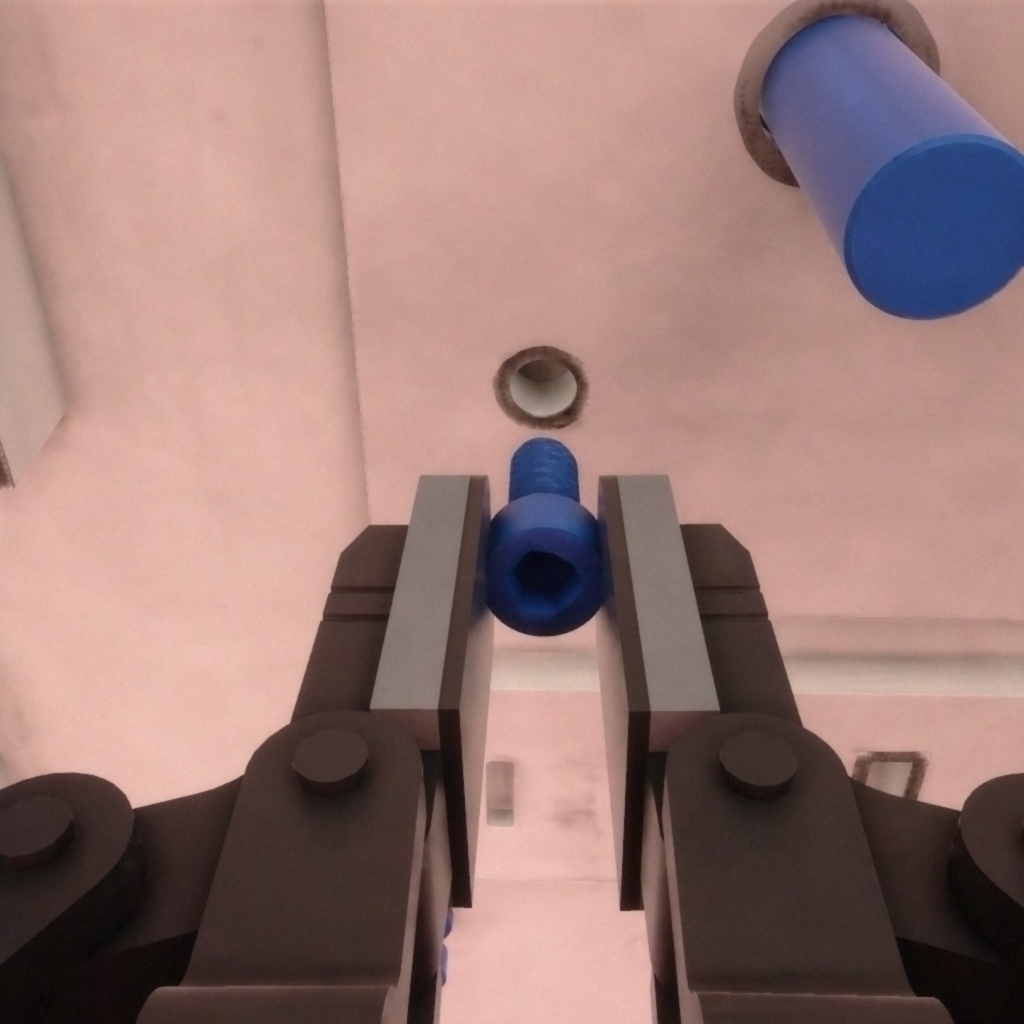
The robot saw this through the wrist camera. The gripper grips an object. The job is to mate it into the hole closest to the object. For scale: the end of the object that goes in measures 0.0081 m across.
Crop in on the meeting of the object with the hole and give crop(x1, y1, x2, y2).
crop(340, 280, 730, 670)
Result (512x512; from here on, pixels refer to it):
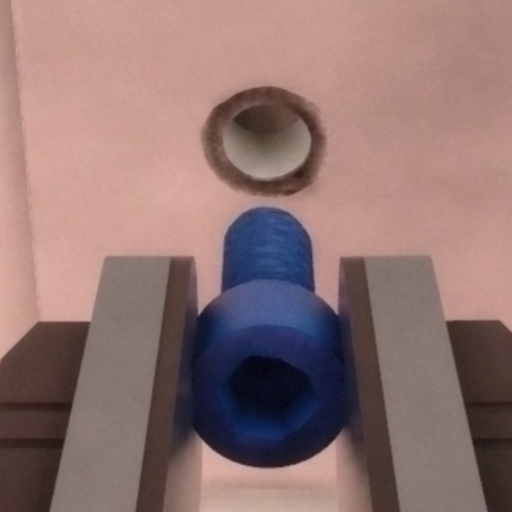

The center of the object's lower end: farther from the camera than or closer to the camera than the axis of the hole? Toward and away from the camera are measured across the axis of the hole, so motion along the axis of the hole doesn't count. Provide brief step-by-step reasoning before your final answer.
Leading end at (267, 247), hole at (266, 143)
Gap along the axis ≈ 15.7 mm
Pushed straight in, it lands at (266, 160)
Its miss has a component of 17.2 px farther from the camera
Scale that way ≈ 8.69 px/mm
Offset = 17.2 / 8.69 = 2.0 mm
=> Farther

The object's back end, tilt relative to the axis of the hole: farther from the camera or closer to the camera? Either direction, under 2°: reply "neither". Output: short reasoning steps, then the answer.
Leading end at (267, 247)
20 mm back along its center line: (267, 349)
If it were straight, that would be at (269, 384)
The difference has a component of 32.9 px closer to the camera
At about 9.77 px/mm, that's 32.9 / 9.77 = 3.4 mm
Its back end leans asin(3.4 / 20) = 10° that way, so its leading end points farther from the camera
=> Closer

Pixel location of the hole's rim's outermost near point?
(266, 103)

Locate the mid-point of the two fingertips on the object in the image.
(267, 407)

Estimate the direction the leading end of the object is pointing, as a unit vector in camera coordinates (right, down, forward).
[0.02, -0.44, 0.90]

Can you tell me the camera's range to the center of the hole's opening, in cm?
14.8 cm
